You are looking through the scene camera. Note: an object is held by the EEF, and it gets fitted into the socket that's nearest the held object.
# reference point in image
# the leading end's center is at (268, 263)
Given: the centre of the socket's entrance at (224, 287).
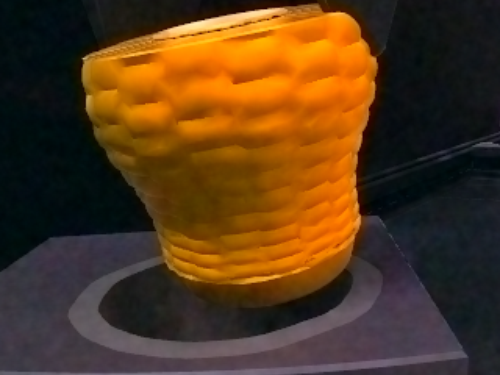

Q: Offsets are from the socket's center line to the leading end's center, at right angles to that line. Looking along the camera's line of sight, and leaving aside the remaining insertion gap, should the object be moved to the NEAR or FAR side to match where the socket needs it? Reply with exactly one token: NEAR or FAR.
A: NEAR

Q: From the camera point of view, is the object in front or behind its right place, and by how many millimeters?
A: Behind, 1.6 mm

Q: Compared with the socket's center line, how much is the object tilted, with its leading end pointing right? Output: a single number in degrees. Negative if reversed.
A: 6

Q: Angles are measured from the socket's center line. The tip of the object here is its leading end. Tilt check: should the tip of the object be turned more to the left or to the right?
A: left

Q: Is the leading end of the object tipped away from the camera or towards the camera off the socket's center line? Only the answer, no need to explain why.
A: away

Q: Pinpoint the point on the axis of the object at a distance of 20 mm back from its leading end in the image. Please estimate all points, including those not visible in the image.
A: (241, 135)

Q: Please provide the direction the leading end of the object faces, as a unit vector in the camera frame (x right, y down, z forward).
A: [0.16, 0.92, 0.36]

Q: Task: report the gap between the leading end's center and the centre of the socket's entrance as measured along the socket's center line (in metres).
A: 0.0026 m

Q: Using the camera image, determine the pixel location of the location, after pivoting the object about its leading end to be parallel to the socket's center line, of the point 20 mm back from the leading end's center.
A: (256, 128)

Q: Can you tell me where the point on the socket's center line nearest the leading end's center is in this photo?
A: (223, 270)

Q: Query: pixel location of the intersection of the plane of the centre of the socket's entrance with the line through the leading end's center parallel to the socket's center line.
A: (269, 279)
